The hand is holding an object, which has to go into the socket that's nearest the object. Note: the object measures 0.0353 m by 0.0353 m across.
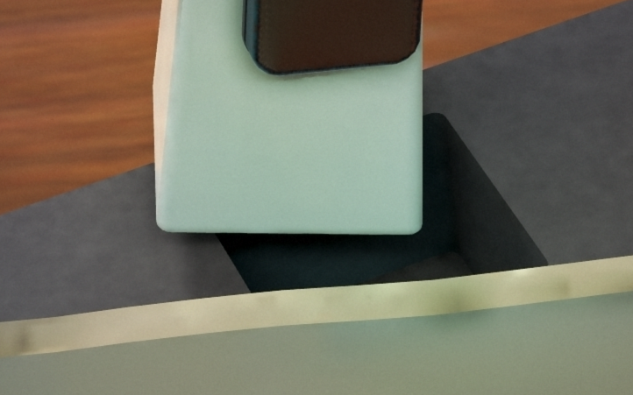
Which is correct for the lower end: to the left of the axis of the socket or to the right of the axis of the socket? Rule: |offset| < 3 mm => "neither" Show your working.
Lower end at [284, 161], socket at [369, 231]
Gap along the axis ≈ 4.8 mm
Pushed straight in, it lands at [288, 187]
Its miss has a component of 74.4 px left
Scale that way ≈ 7.38 px/mm
Offset = 74.4 / 7.38 = 10.1 mm
Answer: left
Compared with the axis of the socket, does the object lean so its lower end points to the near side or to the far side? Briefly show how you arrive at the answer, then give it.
If it were straight, the object would be seen about 50° from end-on
It's seen about 55° from end-on
Its top leans 55 - 50 = 5° to the far side, so its lower end points to the near side
Answer: near side
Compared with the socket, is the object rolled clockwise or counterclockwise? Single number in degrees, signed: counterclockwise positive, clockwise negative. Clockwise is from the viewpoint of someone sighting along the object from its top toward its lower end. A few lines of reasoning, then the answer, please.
Across its lower end, its midline runs from [154, 159] to [413, 162]
Matched to the socket, that would run from [162, 184] to [403, 138]
So it's rolled about 19° clockwise
Answer: -19
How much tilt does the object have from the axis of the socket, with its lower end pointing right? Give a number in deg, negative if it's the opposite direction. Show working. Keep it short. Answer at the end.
Lower end at [284, 161]
10 mm back along its center line: [287, 100]
If it were straight, that would be at [276, 105]
The difference has a component of 11.9 px right
At about 7.45 px/mm, that's 11.9 / 7.45 = 1.6 mm
Its top leans asin(1.6 / 10) = 9° that way, so its lower end points left
Answer: -9
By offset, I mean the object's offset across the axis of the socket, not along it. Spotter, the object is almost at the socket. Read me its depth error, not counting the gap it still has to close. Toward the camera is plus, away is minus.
-11.2 mm
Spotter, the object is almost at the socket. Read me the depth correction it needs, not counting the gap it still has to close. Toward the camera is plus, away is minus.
+11.2 mm
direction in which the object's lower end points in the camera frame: [-0.05, 0.81, 0.58]
